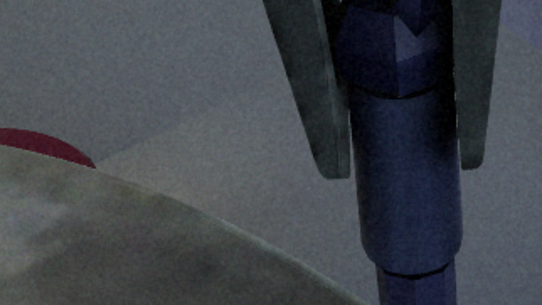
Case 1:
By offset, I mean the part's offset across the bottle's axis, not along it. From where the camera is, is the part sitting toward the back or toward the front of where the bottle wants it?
back
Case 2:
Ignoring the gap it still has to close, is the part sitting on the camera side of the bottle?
No
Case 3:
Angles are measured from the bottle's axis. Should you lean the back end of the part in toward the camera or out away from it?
away
